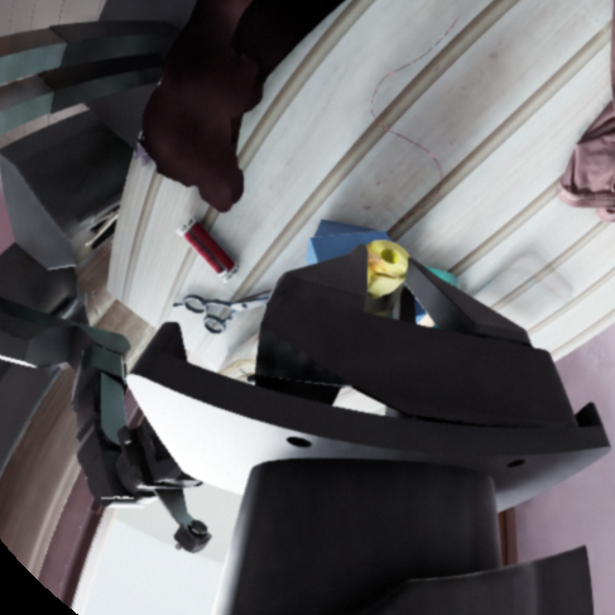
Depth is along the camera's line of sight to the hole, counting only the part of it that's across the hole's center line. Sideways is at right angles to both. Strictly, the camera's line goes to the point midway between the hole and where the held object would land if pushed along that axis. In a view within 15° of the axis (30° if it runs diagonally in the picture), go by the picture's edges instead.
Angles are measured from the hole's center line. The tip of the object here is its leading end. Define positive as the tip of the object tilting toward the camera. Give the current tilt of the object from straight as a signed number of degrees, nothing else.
4.6

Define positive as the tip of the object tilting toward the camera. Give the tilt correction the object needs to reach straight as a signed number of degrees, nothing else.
-4.6

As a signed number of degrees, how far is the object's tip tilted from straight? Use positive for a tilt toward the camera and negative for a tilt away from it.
+4.6°
